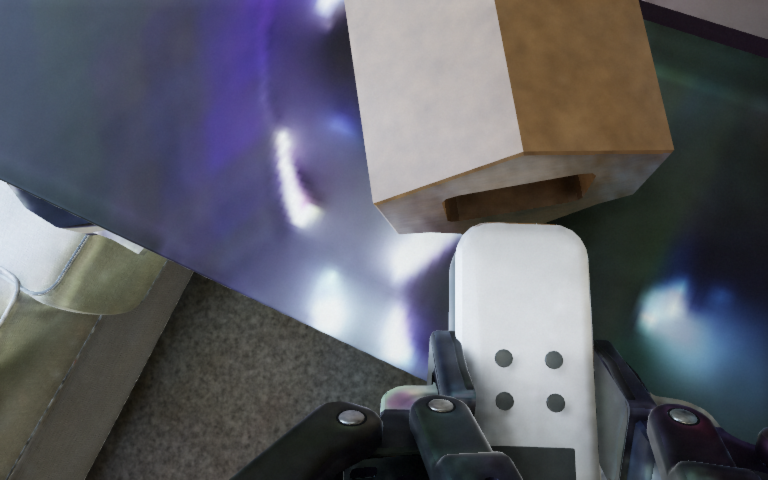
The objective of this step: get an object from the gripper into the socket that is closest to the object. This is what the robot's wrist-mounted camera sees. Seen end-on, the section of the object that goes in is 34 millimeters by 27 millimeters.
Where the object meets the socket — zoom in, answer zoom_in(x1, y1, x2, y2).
zoom_in(250, 40, 690, 480)
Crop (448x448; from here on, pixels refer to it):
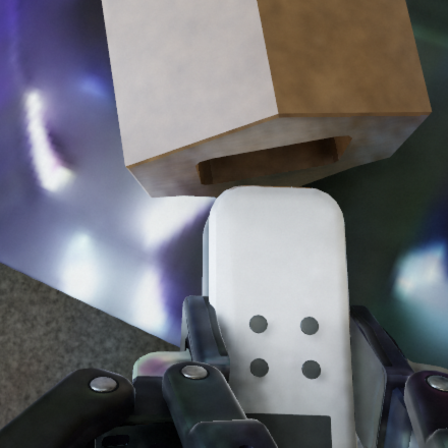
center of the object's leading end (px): (268, 197)
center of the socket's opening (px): (270, 162)
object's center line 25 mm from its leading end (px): (271, 288)
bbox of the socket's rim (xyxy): [193, 133, 355, 186]
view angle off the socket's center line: 78 deg
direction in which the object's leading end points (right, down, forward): [0.03, -0.96, 0.29]
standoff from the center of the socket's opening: 7 mm
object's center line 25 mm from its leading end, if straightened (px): (285, 289)
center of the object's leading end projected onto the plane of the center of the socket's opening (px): (264, 171)
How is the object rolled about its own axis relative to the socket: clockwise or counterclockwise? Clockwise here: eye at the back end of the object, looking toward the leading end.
clockwise
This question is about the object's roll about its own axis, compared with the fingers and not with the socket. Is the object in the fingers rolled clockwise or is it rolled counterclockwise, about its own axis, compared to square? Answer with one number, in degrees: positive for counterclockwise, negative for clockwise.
0
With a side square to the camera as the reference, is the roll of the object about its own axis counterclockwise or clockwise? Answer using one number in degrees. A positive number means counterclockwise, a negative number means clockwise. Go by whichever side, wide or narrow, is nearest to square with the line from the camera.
-11
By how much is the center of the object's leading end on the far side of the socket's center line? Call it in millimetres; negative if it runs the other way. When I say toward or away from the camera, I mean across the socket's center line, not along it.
10
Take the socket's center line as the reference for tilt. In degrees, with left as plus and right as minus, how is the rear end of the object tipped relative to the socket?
+8°
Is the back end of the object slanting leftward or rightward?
It slants leftward.
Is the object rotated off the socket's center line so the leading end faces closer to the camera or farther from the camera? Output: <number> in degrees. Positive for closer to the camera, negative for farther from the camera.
-8
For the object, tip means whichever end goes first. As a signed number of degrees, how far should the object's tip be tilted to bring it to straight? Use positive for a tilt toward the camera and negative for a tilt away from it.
+8°
